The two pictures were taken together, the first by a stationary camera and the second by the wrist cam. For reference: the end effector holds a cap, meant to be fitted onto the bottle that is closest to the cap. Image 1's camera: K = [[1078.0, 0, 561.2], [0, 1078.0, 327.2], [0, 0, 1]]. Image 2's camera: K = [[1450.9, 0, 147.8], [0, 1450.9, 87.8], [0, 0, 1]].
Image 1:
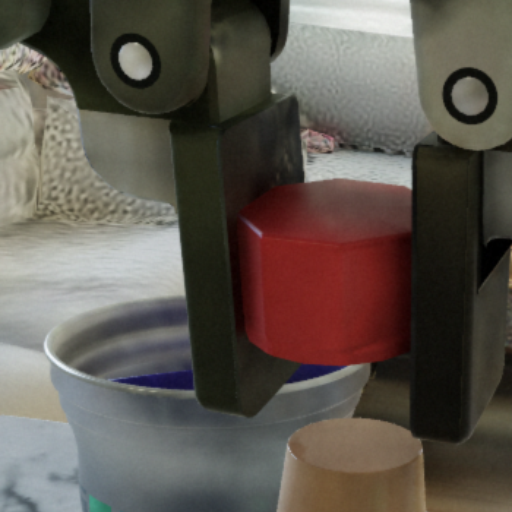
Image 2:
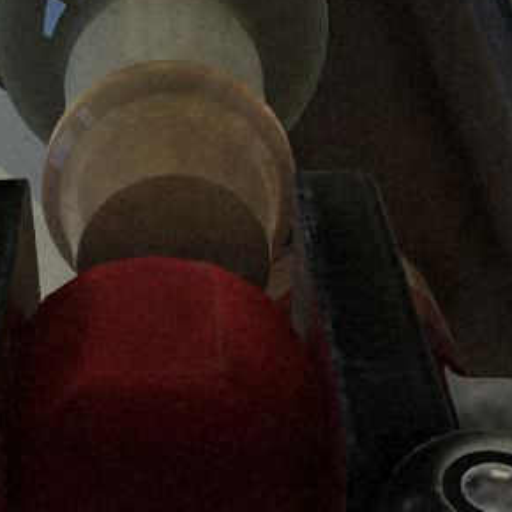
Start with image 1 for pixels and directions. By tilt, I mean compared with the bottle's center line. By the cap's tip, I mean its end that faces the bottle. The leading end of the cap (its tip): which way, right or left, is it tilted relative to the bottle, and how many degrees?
Right, 4°
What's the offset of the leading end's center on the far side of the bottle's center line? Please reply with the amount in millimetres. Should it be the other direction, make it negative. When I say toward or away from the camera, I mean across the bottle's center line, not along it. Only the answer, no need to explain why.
-2
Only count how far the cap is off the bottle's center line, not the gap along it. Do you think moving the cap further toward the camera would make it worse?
Yes
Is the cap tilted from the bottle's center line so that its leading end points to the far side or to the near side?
Far side
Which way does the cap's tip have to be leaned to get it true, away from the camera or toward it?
Toward
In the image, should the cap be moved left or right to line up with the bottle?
Right
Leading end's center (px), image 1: (342, 322)
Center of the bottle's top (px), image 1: (355, 443)
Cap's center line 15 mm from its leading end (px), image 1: (339, 208)
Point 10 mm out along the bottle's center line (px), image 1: (359, 372)
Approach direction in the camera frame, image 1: [-0.10, 0.95, 0.30]
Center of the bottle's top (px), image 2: (173, 265)
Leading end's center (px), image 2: (159, 384)
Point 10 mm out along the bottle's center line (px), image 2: (176, 314)
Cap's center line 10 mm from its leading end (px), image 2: (159, 467)
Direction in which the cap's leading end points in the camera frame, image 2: [0.00, -0.41, 0.91]
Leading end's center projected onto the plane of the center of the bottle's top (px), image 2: (156, 292)
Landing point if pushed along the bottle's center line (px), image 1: (336, 448)
